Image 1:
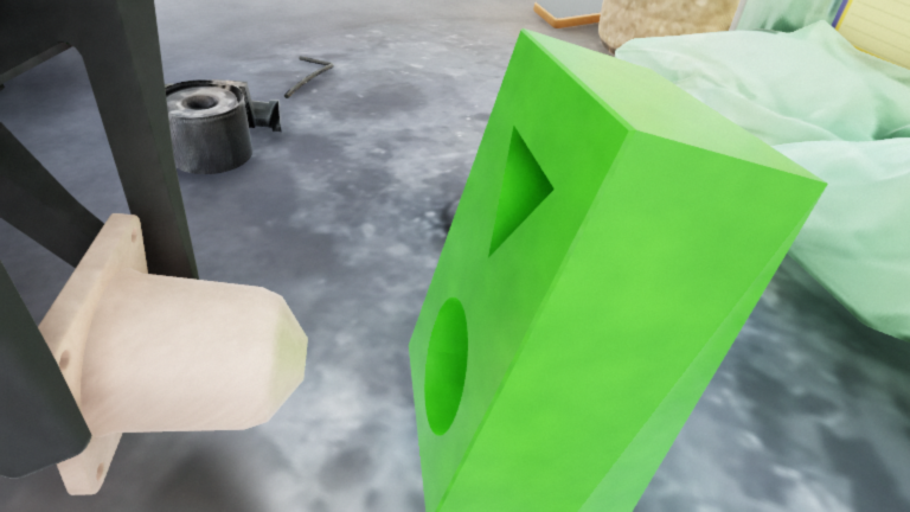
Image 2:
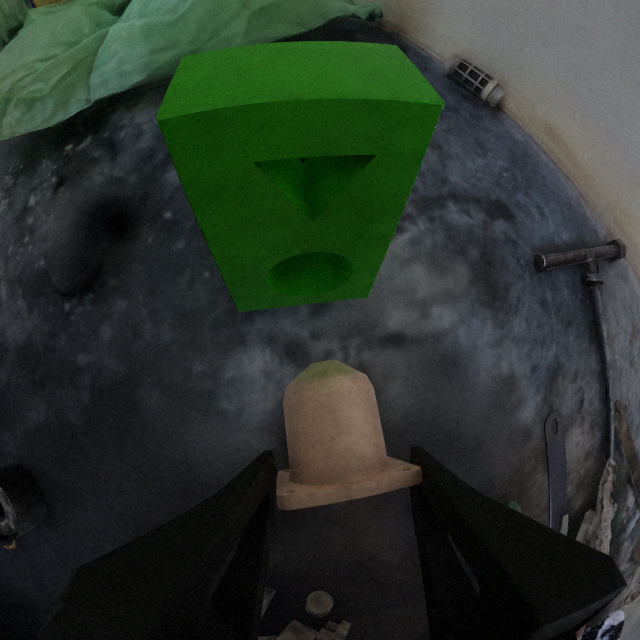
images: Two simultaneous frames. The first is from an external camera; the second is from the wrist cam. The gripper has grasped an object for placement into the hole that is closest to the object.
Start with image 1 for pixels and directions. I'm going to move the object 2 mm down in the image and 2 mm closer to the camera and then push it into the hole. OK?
Not yet. That move goes the wrong way. Swing the object's tail end 3° up in the image and 3° closer to the camera, pivoting on its leading end. Move the object 2 mm up in the image and 2 mm closer to the camera. Then slide it straight in.
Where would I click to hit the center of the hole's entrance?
(444, 364)
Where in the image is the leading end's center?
(305, 358)
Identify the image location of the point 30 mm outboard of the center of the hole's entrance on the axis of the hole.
(316, 349)
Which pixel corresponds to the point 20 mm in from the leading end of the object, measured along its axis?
(209, 354)
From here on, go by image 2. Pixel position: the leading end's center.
(323, 362)
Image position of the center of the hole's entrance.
(310, 276)
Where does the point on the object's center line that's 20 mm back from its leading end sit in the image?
(332, 421)
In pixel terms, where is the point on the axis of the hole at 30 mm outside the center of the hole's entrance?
(322, 355)
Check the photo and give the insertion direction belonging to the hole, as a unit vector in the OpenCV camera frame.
[-0.14, -0.92, 0.35]
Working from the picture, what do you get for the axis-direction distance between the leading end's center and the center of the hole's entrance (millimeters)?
32
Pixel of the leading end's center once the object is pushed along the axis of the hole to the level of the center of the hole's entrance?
(311, 280)
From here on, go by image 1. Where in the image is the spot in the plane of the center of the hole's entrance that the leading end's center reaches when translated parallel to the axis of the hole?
(440, 373)
